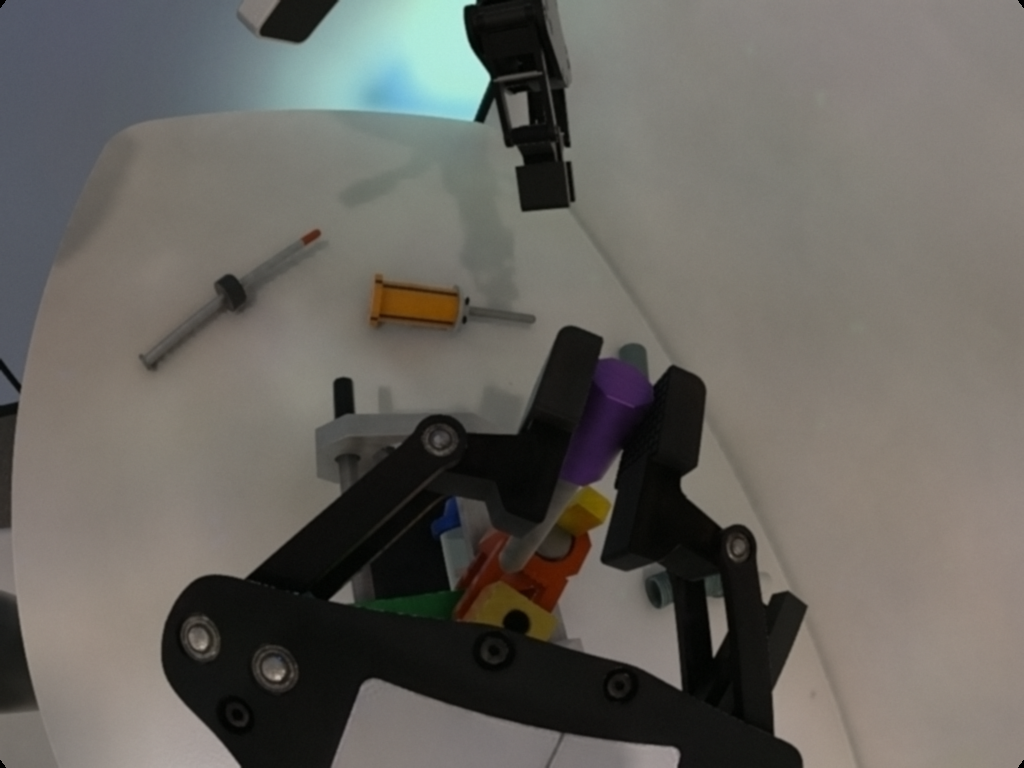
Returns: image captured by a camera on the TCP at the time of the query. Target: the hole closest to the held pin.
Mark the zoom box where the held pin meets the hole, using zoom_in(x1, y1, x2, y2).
zoom_in(410, 440, 650, 680)
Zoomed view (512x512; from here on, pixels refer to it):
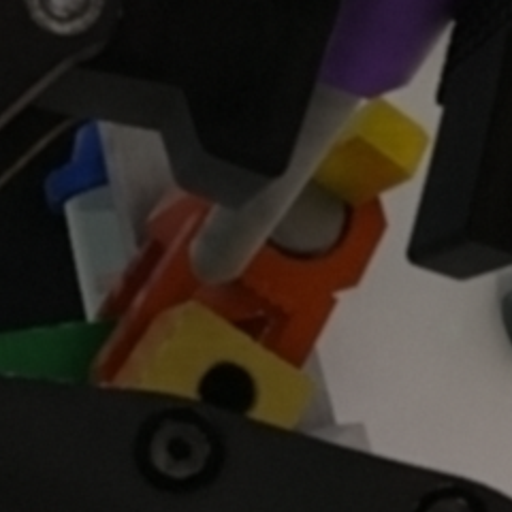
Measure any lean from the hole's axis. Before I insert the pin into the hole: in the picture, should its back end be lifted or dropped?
Dropped
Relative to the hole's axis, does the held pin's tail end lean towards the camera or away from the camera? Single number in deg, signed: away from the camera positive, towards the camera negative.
0
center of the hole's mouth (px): (227, 391)
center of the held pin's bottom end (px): (209, 267)
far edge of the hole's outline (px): (254, 382)
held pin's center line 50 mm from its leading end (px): (343, 59)
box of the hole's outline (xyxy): [199, 362, 255, 420]
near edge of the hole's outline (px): (200, 400)
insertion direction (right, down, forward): [-0.37, 0.53, 0.76]
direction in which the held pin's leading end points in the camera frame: [-0.28, 0.73, 0.62]
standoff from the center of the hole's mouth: 8 mm
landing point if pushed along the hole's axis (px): (191, 276)
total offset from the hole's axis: 18 mm
